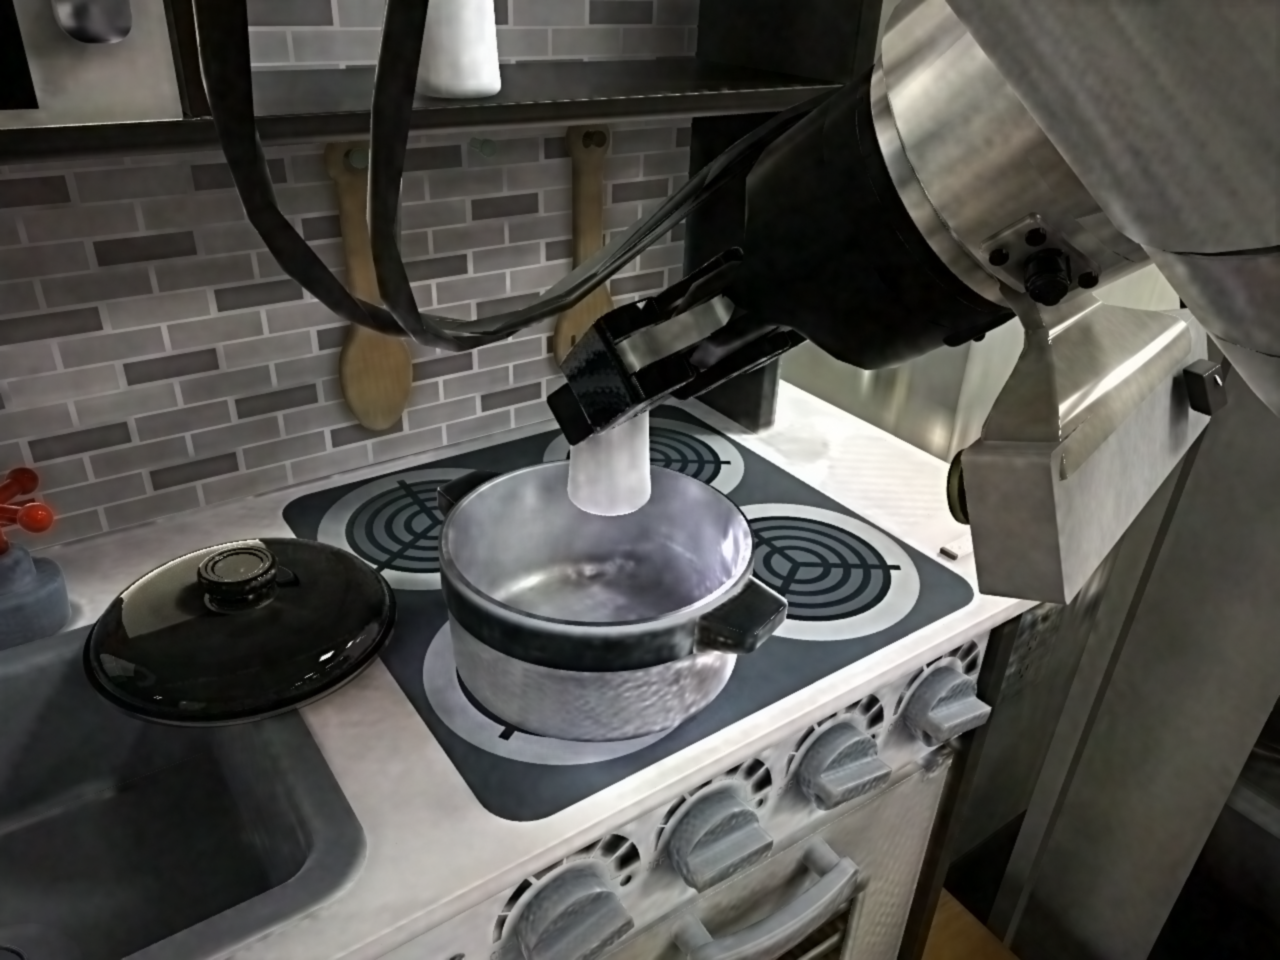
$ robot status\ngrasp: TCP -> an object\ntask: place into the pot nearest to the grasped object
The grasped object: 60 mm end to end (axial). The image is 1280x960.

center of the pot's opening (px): x=598, y=530
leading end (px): x=609, y=496
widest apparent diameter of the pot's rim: 297 px
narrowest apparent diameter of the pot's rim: 159 px
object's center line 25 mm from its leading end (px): x=610, y=443
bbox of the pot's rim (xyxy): [448, 460, 745, 620]
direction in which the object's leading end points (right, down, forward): [-0.03, 0.87, 0.49]
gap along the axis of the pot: 1.4 mm
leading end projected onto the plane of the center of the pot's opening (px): x=609, y=499
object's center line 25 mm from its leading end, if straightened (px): x=610, y=443
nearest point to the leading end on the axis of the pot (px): x=598, y=526

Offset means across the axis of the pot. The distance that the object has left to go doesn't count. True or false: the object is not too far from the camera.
False

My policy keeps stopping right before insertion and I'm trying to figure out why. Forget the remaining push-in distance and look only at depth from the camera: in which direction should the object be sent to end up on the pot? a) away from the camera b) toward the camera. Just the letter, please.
b

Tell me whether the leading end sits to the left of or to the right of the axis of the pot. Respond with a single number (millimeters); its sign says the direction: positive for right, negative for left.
+4.2

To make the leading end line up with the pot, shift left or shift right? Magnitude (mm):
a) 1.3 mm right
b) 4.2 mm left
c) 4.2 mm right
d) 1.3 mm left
b

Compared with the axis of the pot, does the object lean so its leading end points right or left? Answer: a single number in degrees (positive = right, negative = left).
0

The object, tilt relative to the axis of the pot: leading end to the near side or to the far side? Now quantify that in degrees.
0°
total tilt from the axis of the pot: 0°
